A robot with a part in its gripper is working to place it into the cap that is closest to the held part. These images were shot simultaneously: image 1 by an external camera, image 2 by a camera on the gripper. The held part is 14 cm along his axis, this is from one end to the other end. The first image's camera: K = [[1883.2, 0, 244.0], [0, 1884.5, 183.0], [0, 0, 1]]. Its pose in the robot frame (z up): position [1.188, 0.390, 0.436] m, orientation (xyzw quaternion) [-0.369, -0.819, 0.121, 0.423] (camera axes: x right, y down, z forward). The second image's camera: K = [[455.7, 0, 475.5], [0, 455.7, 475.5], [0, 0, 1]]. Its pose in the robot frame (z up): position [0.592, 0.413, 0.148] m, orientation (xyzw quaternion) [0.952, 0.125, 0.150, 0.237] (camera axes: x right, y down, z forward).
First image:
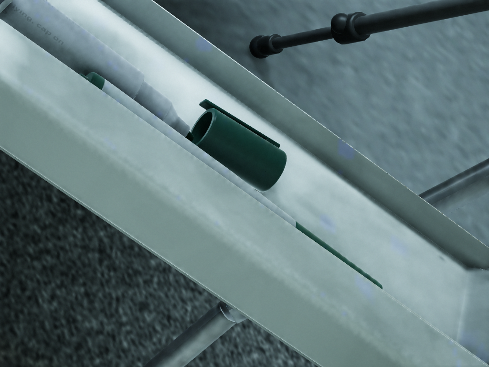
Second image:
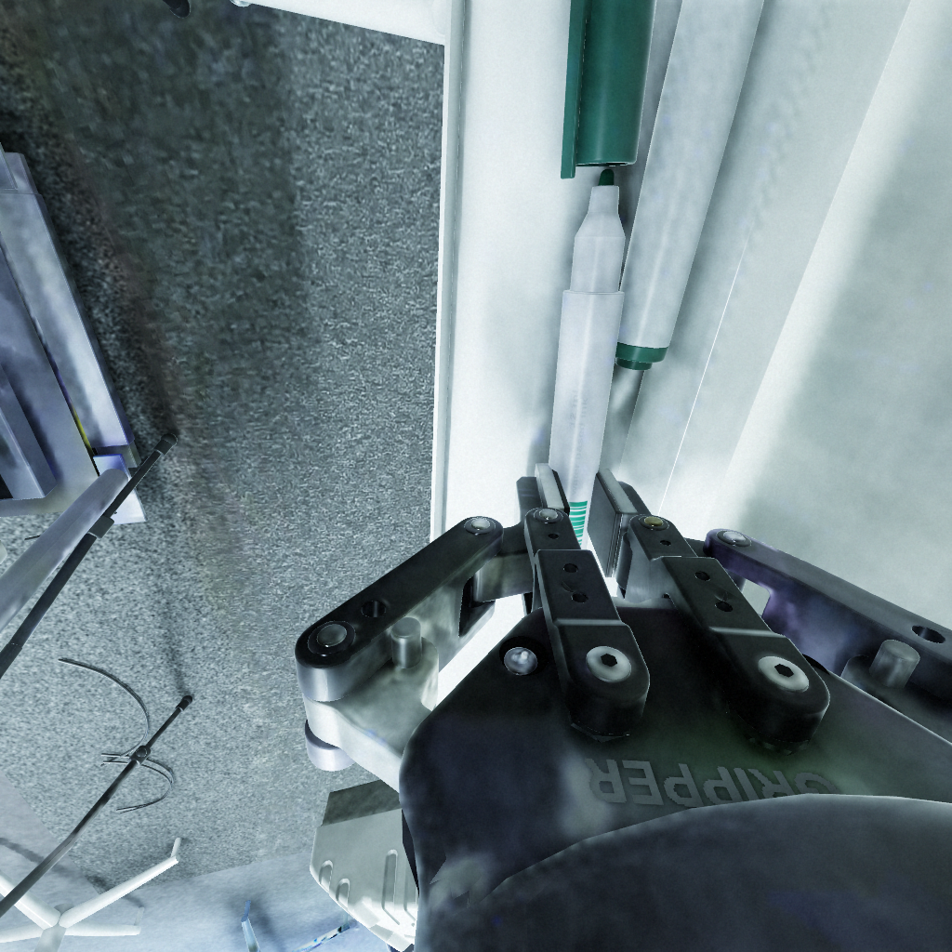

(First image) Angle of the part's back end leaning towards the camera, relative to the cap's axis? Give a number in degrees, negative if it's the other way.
0
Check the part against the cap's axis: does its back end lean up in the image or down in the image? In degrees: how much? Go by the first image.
5 deg up
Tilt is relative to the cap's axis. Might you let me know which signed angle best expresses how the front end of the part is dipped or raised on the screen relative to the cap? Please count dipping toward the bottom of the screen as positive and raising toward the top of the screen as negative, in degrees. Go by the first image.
+5°
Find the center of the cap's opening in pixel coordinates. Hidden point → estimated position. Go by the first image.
(200, 128)
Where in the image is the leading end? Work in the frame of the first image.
(192, 140)
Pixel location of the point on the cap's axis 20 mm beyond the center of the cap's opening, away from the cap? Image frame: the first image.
(156, 101)
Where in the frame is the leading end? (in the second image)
(607, 169)
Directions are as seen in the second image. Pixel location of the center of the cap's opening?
(600, 164)
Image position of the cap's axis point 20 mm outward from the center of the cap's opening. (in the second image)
(591, 251)
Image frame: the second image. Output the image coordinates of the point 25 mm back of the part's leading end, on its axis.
(595, 272)
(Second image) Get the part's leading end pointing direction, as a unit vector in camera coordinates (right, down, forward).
[0.01, -0.90, -0.44]
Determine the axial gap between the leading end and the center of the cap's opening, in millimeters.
1
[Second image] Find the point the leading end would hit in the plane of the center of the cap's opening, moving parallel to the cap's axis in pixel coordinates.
(608, 165)
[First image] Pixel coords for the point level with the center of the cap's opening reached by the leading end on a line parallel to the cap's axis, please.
(194, 141)
